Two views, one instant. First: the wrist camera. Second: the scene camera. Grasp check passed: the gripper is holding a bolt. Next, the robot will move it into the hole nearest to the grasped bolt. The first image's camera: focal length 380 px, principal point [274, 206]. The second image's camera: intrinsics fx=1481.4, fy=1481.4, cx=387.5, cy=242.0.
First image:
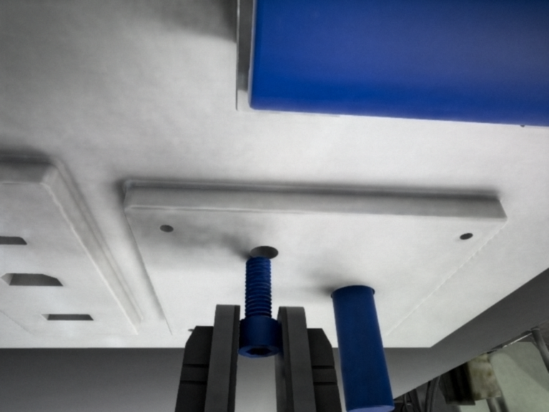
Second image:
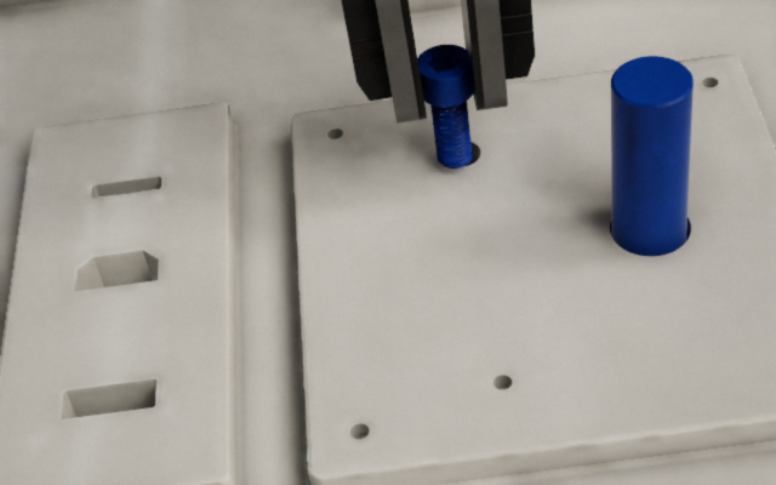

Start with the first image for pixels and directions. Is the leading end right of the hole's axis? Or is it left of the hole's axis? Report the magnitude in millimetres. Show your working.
Leading end at [258, 262], hole at [264, 253]
Gap along the axis ≈ 1.6 mm
Pushed straight in, it lands at [258, 257]
Its miss has a component of 5.9 px left
Scale that way ≈ 3.09 px/mm
Offset = 5.9 / 3.09 = 1.9 mm
Final answer: left, 1.9 mm
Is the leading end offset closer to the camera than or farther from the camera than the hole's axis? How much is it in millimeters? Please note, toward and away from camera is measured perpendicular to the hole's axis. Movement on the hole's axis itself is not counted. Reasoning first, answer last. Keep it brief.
The first image: leading end at [258, 262], hole at [264, 253]
The second image: leading end at [454, 157], hole at [461, 153]
Let g be the gap along the axis, d the offset away from the first image's camera, and s the offset to the right in the first image
s ≈ -1.9 mm
In the first image it looks 2.8 mm out along the axis: 0.88 g + 0.48 d = 2.8
In the second image it looks -0.9 mm out along the axis: 0.75 g - 0.66 d + 0.08 s = -0.9
Solving: g = 1.6 mm, d = 2.9 mm
Final answer: farther, 2.9 mm
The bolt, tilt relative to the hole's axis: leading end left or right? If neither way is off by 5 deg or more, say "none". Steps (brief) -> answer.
Leading end at [258, 262]
20 mm back along its center line: [258, 323]
If it were straight, that would be at [258, 323]
The difference has a component of 0.1 px left
At about 3.41 px/mm, that's 0.1 / 3.41 = 0.0 mm
Its tail end leans asin(0.0 / 20) = 0° that way
Final answer: none
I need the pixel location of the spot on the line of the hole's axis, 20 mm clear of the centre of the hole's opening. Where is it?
[264, 314]
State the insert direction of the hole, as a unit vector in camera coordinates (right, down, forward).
[-0.03, -0.81, 0.59]
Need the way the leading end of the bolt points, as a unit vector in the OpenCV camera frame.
[-0.03, -0.80, 0.59]
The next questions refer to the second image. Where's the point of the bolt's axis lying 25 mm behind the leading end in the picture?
[445, 72]
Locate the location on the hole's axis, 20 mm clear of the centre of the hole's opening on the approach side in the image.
[454, 86]
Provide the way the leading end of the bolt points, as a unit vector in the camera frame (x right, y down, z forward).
[0.11, 0.71, 0.70]
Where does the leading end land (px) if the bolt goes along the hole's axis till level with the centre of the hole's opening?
[455, 163]
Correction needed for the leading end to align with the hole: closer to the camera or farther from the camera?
farther
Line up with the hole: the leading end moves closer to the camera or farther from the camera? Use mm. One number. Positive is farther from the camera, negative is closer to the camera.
3.1
